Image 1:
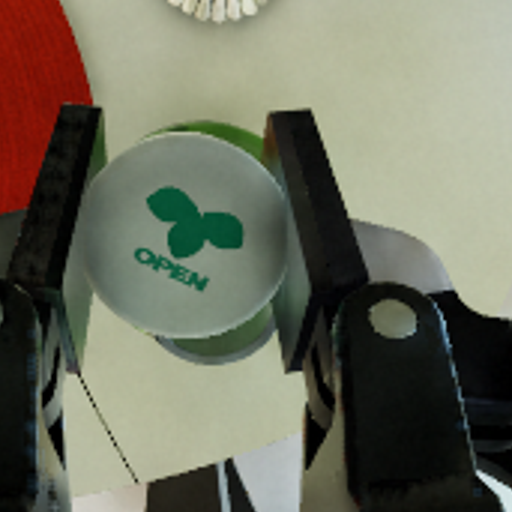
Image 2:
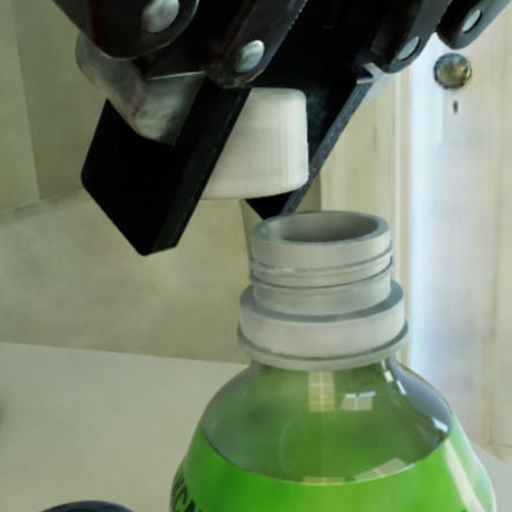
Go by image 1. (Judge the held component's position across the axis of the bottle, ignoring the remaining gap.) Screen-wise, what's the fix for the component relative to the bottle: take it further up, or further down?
Take it further down on the screen.
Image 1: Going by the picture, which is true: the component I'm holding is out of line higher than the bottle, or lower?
higher
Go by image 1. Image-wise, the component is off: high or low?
High
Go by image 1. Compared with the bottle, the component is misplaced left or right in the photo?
Left
